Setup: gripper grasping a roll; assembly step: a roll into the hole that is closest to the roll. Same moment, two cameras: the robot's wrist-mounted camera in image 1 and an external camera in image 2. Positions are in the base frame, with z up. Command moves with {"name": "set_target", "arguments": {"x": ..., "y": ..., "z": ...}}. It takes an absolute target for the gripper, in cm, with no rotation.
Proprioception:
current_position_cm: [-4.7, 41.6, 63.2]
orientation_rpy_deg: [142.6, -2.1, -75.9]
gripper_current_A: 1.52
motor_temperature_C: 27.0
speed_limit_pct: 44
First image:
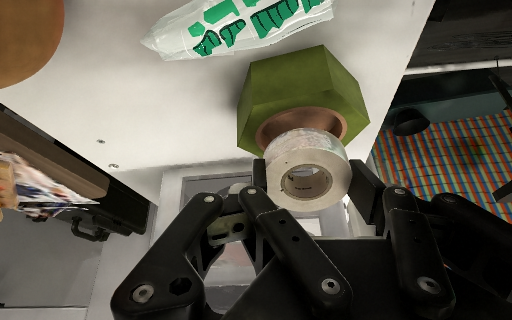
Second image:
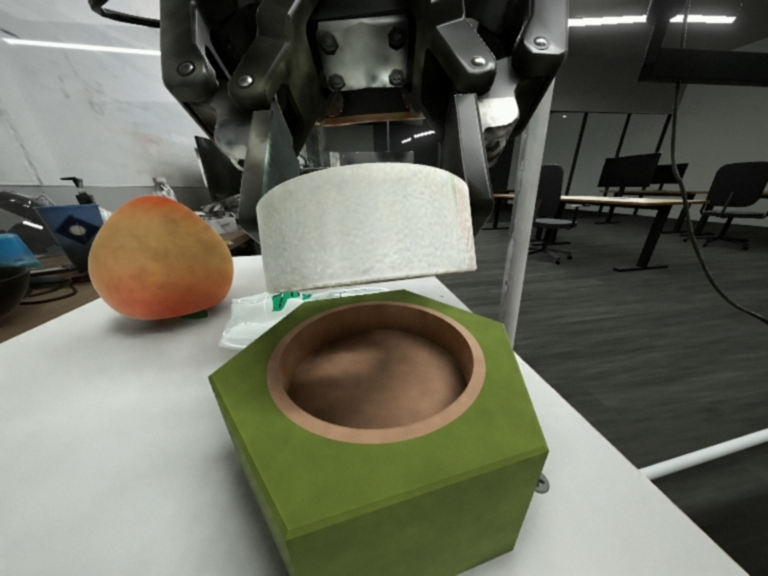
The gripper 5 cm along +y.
{"name": "set_target", "arguments": {"x": -4.7, "y": 46.6, "z": 63.2}}
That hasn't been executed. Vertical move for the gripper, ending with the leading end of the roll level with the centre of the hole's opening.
{"name": "set_target", "arguments": {"x": -4.7, "y": 41.6, "z": 61.1}}
